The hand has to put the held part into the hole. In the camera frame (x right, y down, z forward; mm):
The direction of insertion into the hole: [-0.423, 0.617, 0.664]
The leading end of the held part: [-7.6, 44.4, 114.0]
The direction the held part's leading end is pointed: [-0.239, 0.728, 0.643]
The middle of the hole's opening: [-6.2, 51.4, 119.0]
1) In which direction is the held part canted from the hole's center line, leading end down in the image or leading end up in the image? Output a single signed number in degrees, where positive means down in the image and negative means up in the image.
5

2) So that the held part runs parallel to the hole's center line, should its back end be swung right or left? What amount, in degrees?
Right, 11 degrees

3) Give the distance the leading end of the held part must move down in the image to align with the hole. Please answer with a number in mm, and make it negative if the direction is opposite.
1.7

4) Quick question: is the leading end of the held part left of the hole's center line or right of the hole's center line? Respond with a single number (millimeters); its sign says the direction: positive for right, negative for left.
-4.8
